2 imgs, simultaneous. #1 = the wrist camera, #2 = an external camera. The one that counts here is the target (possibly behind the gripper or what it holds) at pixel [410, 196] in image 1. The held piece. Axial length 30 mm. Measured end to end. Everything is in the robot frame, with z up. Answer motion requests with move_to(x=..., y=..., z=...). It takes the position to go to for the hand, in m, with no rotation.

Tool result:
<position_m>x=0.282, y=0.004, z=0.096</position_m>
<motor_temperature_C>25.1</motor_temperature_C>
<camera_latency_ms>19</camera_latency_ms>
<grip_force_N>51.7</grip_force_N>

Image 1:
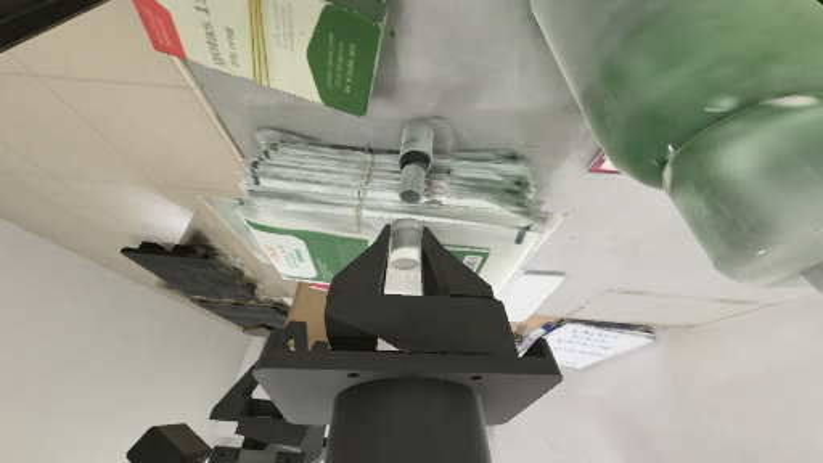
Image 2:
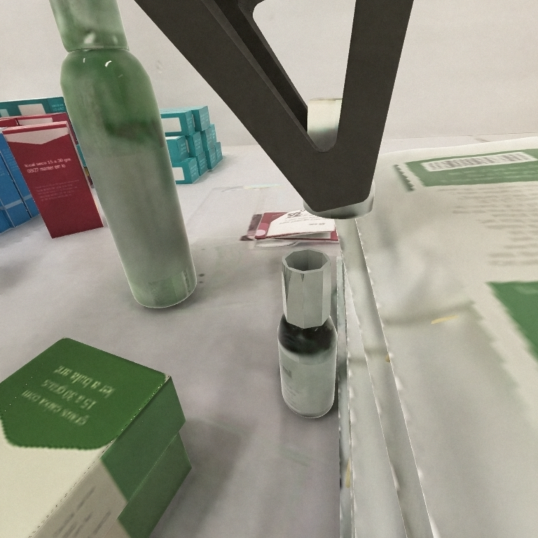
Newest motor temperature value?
25.1 C
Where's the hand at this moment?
x=0.282, y=0.004, z=0.096
